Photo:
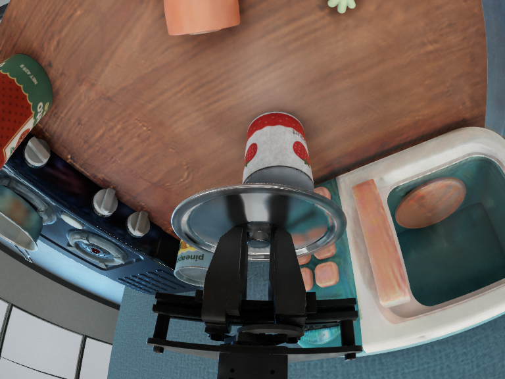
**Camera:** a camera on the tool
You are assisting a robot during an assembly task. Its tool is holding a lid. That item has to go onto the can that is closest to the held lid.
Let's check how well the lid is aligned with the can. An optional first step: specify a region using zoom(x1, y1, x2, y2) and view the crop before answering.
zoom(180, 100, 430, 350)
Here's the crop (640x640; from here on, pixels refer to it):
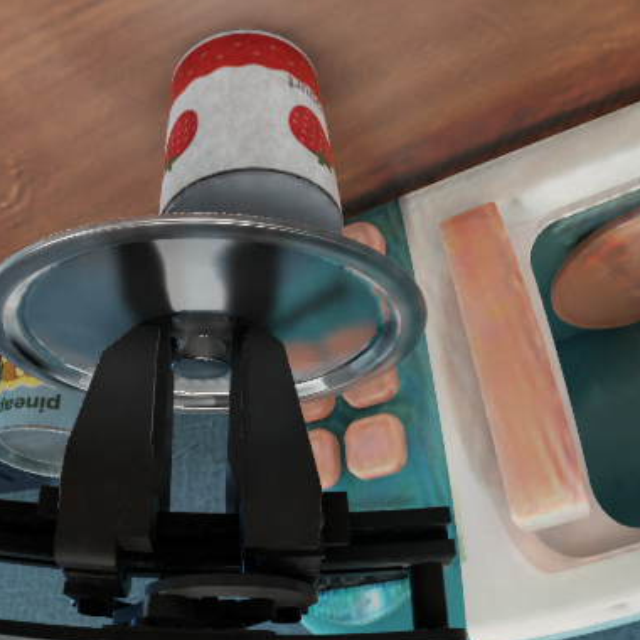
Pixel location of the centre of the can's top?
(251, 242)
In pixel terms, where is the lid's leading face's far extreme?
(207, 393)
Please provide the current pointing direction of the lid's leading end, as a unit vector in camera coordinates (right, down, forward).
[0.03, -0.83, 0.56]
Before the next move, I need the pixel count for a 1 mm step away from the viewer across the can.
2.6
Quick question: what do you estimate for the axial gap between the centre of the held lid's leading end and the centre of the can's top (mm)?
22.6
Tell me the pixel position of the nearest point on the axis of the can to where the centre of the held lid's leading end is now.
(253, 322)
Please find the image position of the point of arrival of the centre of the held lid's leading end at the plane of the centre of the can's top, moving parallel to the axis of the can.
(204, 251)
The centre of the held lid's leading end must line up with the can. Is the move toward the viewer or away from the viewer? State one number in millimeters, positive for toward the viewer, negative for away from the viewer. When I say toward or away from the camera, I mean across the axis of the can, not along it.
+3.5
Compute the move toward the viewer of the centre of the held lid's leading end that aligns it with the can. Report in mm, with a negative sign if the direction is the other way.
+3.5
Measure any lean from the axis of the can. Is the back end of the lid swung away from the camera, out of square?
Yes
